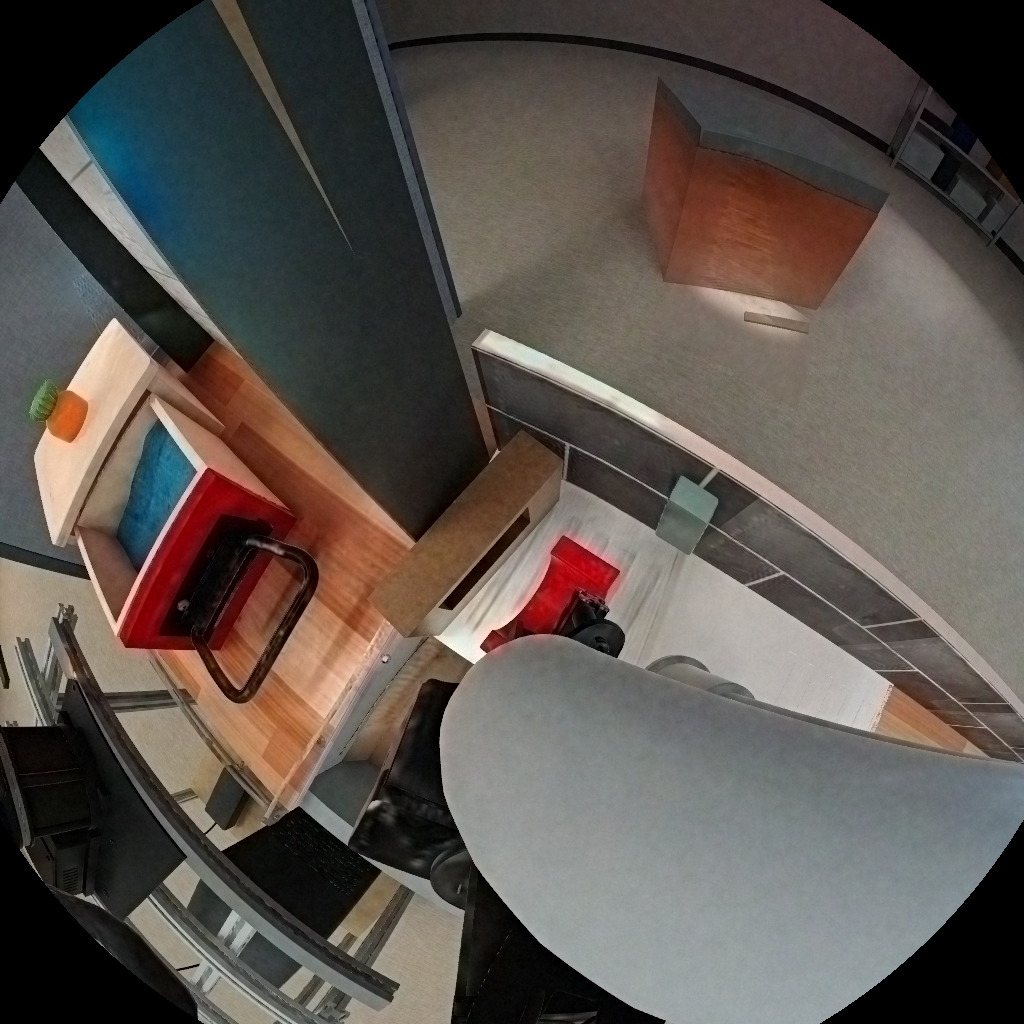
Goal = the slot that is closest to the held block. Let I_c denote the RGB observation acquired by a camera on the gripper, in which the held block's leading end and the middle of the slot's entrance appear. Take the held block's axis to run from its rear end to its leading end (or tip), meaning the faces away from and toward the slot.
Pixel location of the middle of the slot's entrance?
(487, 562)
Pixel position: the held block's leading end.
(528, 596)
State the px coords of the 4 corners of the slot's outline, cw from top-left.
(528, 506), (530, 522), (452, 610), (437, 607)
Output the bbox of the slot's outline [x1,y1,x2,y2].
[437, 506, 530, 610]
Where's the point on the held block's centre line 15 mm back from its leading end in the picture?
(554, 615)
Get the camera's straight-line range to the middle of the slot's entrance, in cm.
19.9 cm
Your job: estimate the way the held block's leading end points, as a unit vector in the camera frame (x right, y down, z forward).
[-0.76, -0.49, 0.42]
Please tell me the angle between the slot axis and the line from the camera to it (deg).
78°
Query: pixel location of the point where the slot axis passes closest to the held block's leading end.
(528, 597)
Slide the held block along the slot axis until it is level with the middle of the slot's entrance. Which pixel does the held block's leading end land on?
(485, 560)
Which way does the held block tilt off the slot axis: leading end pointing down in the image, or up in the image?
down
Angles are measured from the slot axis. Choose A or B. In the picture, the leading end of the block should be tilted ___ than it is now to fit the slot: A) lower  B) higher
B
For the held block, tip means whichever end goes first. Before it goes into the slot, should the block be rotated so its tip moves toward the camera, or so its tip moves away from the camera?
It should be rotated so its tip moves toward the camera.
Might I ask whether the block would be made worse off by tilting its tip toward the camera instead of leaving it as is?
No
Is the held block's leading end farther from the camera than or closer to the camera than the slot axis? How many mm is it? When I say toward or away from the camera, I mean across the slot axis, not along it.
Unclear from this view: somewhere between 14.0 mm closer and 4.0 mm closer. I'd look again from closer, or from another side.
